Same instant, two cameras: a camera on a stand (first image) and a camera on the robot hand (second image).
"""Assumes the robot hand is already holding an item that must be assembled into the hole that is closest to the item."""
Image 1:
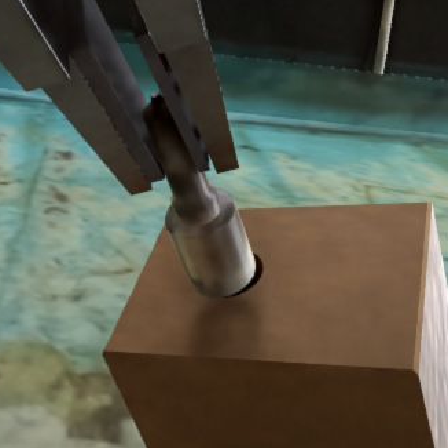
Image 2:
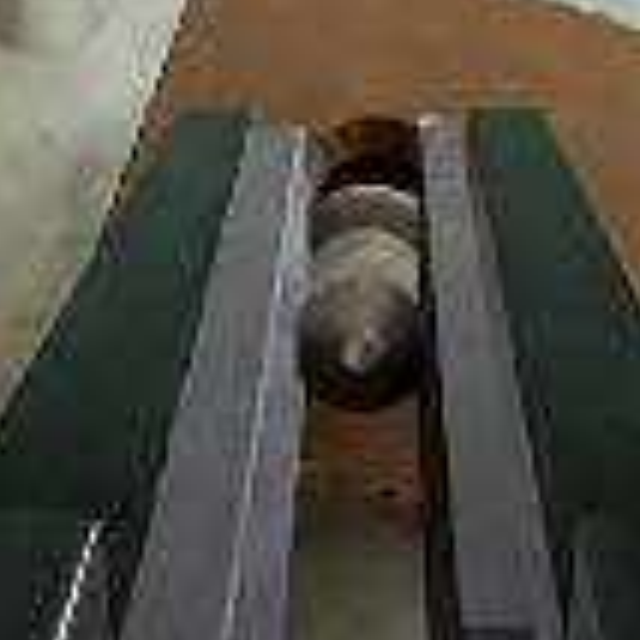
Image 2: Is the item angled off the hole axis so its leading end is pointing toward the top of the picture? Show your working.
Leading end at (369, 270)
30 mm back along its center line: (364, 315)
If it were straight, that would be at (363, 255)
The difference has a component of 59.8 px toward the bottom of the picture
At about 17.12 px/mm, that's 59.8 / 17.12 = 3.5 mm
Its tail end leans asin(3.5 / 30) = 7° that way, so its leading end points toward the top of the picture
So: yes

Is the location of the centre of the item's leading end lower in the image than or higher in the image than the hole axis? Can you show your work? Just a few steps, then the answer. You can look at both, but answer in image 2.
Leading end at (369, 270), hole at (375, 201)
Gap along the axis ≈ 5.8 mm
Pushed straight in, it lands at (369, 272)
Its miss has a component of 70.9 px toward the bottom of the picture
Scale that way ≈ 11.69 px/mm
Offset = 70.9 / 11.69 = 6.1 mm
So: lower

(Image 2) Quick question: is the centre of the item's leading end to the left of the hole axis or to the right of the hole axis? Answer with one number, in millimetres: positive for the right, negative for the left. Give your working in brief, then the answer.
Leading end at (369, 270), hole at (375, 201)
Gap along the axis ≈ 5.8 mm
Pushed straight in, it lands at (369, 272)
Its miss has a component of 5.3 px to the left
Scale that way ≈ 11.71 px/mm
Offset = 5.3 / 11.71 = 0.5 mm
So: -0.5
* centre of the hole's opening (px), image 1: (229, 272)
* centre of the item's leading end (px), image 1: (222, 271)
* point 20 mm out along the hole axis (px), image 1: (202, 198)
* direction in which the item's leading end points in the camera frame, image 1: [0.33, 0.77, 0.55]
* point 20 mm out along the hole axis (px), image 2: (373, 178)
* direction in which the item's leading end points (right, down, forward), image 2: [0.01, -0.08, 1.00]
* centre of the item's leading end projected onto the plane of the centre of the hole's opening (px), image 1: (229, 292)
